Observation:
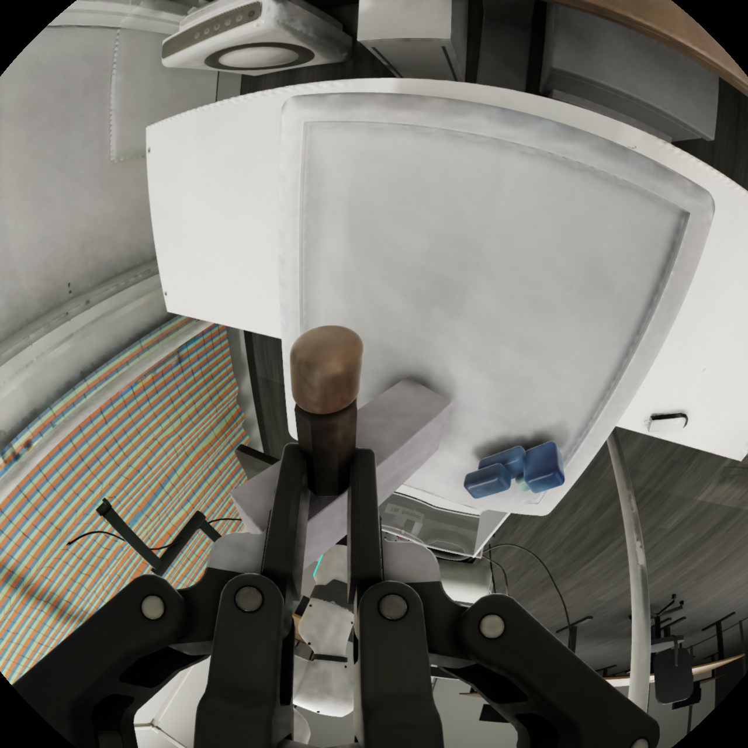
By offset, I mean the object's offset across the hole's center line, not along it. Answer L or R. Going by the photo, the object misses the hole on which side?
R
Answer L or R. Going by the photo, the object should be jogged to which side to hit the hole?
L
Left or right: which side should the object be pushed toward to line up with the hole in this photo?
left
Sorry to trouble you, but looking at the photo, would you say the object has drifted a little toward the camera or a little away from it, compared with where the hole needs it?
toward
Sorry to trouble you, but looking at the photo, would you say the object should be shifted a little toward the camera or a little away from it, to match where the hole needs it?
away
